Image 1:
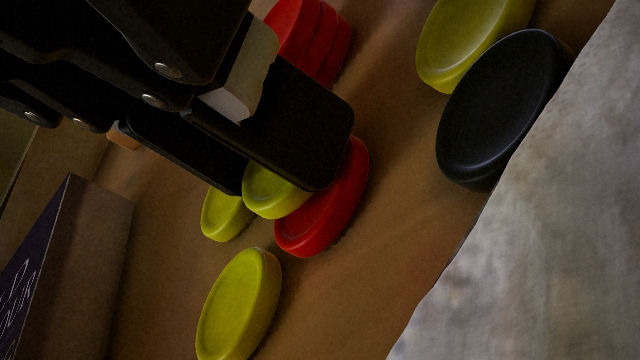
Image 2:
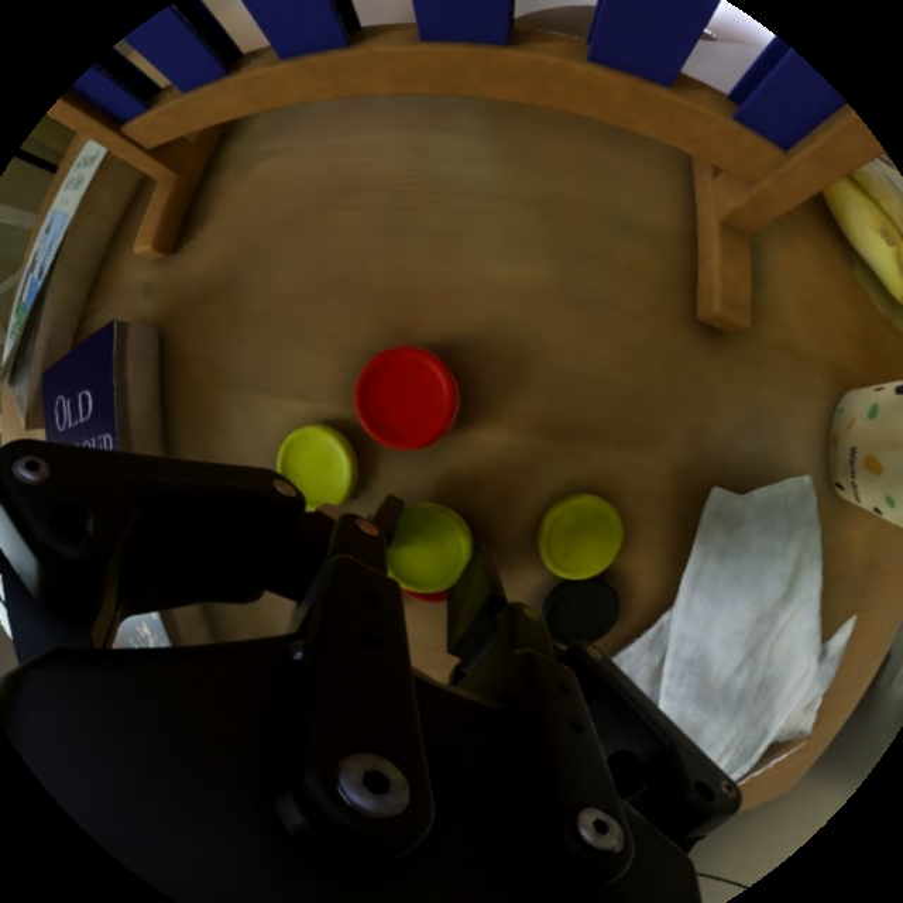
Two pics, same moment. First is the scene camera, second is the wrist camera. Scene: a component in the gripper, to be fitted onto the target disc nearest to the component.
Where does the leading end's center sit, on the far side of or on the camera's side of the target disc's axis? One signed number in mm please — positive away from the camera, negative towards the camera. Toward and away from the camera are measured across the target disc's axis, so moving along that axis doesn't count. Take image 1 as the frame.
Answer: 7.3
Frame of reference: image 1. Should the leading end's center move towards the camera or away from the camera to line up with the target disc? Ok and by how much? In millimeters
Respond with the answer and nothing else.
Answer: 7.3 mm towards
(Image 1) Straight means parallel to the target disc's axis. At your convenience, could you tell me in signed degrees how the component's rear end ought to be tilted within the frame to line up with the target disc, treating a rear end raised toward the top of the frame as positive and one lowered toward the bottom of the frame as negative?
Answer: -4°
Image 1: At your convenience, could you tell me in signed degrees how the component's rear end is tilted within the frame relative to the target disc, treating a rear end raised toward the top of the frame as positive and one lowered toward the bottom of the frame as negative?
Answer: +4°
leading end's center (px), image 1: [299, 162]
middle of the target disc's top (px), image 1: [310, 188]
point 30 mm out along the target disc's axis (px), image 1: [201, 129]
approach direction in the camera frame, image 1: [0.80, 0.44, 0.40]
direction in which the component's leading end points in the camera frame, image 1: [0.73, 0.48, 0.48]
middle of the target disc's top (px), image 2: [432, 565]
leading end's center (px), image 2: [426, 546]
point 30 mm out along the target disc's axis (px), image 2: [419, 607]
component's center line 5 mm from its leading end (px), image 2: [425, 551]
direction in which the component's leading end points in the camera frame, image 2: [-0.04, -0.13, 0.99]
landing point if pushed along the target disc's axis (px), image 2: [427, 543]
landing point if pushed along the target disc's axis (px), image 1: [307, 167]
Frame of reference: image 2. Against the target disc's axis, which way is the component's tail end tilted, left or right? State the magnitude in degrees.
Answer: 6° right
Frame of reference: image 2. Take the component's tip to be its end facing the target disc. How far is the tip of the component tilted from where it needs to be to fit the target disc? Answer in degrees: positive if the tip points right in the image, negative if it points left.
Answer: -6°
